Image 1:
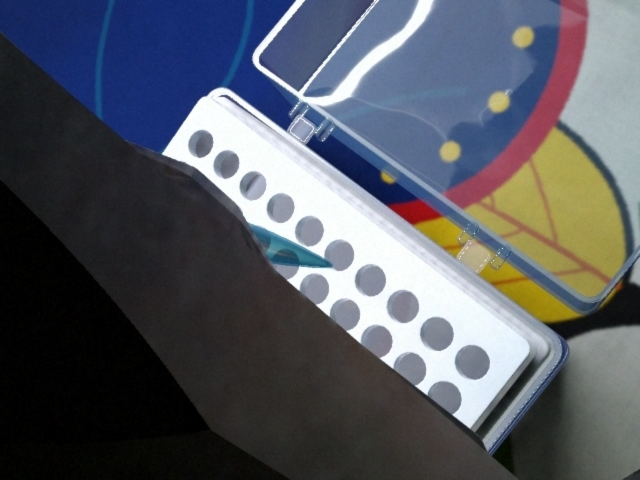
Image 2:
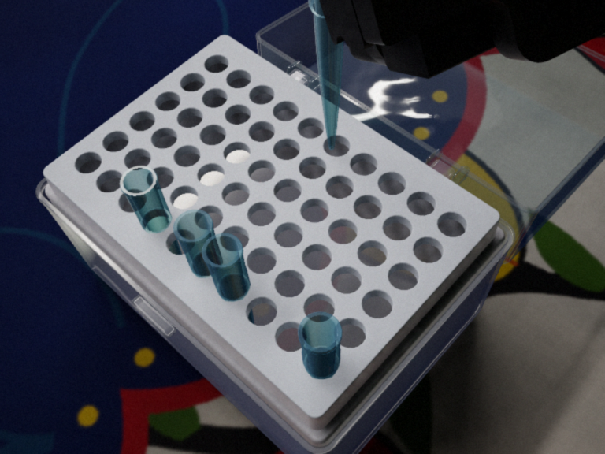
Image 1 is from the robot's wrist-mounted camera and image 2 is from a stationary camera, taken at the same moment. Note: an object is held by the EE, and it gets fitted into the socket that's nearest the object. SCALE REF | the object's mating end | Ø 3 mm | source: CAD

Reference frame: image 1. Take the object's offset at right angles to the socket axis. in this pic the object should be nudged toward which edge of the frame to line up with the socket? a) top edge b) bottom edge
a
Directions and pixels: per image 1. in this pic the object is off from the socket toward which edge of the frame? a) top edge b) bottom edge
b
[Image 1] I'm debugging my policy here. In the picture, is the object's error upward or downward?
Downward
